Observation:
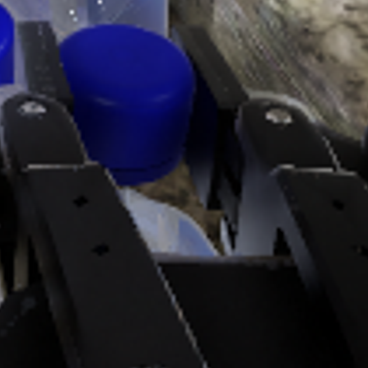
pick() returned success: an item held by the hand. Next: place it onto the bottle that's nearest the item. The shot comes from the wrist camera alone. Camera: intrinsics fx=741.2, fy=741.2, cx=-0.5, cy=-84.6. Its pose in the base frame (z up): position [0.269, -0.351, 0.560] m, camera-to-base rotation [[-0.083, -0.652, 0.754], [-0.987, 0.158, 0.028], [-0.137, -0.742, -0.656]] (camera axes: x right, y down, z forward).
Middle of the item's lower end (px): (114, 135)
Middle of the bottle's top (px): (122, 236)
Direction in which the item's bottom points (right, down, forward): [-0.03, 0.91, 0.41]
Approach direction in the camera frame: [0.14, 0.74, 0.66]
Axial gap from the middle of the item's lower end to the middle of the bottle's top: 27.9 mm
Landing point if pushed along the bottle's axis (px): (118, 200)
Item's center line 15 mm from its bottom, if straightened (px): (111, 94)

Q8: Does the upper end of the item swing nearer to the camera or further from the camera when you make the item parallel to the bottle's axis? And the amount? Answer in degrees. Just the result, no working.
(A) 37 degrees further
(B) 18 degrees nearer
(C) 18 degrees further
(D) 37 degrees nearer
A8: B

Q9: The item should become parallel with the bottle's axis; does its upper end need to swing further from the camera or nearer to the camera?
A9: Nearer

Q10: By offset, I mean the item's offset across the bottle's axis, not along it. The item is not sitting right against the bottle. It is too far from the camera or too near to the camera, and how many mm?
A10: Too far from the camera, by 8.7 mm.

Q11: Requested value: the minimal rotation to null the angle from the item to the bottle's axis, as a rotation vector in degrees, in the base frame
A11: [-11, -16, 0]

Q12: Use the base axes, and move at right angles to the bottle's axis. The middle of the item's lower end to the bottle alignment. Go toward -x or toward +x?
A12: -x

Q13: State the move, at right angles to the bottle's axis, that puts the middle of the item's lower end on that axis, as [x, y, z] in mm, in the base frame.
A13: [-8.7, 0.7, 0.0]

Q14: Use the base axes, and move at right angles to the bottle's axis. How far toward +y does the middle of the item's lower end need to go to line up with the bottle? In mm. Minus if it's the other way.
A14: 0.7

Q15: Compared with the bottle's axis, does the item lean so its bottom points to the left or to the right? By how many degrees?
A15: 8 degrees left
